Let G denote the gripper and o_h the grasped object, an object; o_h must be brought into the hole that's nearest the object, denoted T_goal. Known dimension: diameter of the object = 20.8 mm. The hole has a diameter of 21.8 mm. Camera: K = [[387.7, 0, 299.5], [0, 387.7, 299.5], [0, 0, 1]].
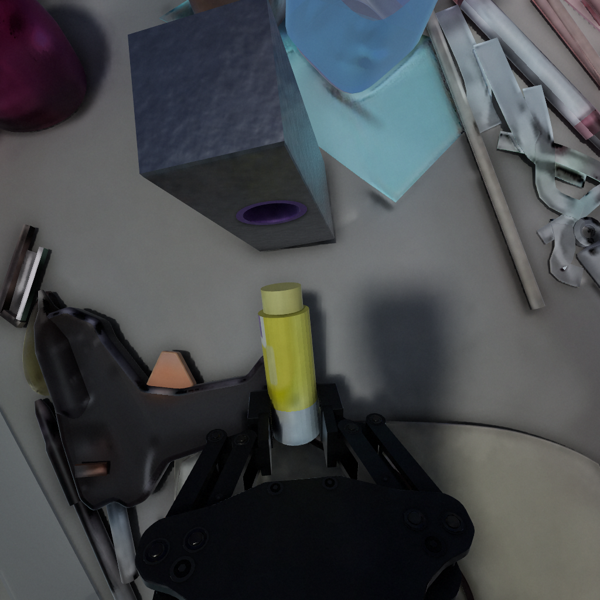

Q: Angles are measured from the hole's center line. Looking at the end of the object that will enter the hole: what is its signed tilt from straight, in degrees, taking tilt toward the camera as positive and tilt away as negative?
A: 19°
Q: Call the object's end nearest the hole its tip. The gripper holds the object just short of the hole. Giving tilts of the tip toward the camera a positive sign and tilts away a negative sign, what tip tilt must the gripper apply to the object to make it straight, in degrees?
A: -19°
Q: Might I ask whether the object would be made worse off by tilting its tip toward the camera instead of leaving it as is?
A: Yes
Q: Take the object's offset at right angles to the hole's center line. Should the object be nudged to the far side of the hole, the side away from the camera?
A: No
